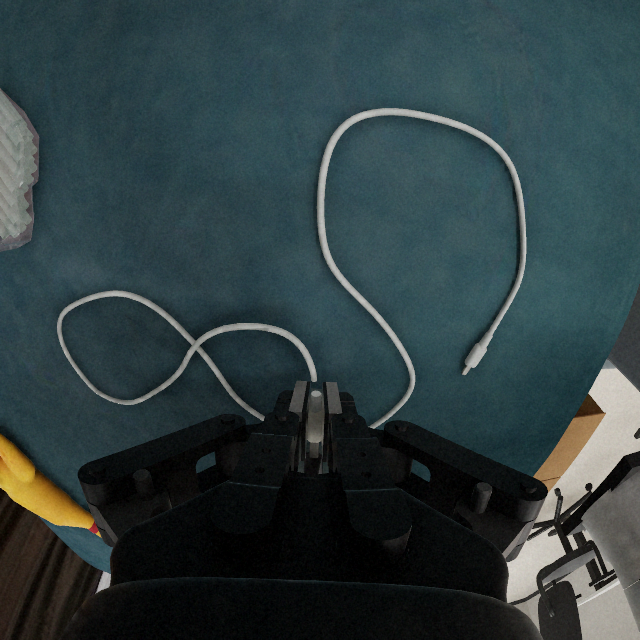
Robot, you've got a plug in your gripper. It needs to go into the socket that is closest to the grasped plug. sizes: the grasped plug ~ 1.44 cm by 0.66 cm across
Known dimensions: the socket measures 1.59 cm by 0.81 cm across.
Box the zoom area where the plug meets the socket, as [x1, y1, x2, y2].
[240, 370, 380, 510]
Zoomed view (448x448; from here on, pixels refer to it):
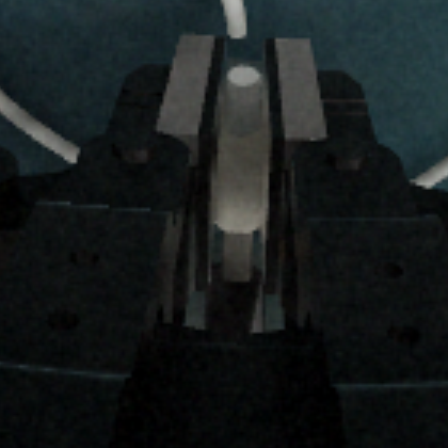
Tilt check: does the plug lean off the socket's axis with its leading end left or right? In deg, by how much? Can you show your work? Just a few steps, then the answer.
Leading end at [237, 250]
30 mm back along its center line: [242, 112]
If it were straight, that would be at [258, 112]
The difference has a component of 15.5 px left
At about 7.35 px/mm, that's 15.5 / 7.35 = 2.1 mm
Its back end leans asin(2.1 / 30) = 4° that way, so its leading end points right
Answer: Right, 4 degrees
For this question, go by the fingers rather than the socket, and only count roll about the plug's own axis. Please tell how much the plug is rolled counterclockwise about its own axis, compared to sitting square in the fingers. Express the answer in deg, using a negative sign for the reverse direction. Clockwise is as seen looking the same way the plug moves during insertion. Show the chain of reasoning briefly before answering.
Across its leading end, its midline runs from [222, 249] to [251, 251]
Square in the fingers, that would run from [222, 249] to [251, 251]
So it's rolled about 0°
Answer: 0
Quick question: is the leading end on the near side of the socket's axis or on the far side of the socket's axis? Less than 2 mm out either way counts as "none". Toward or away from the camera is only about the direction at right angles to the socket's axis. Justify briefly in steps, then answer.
Leading end at [237, 250], socket at [234, 307]
Gap along the axis ≈ 2.4 mm
Pushed straight in, it lands at [235, 259]
Its miss has a component of 47.6 px to the far side
Scale that way ≈ 5.01 px/mm
Offset = 47.6 / 5.01 = 9.5 mm
Answer: Far side
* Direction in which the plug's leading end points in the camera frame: [-0.03, 0.88, 0.48]
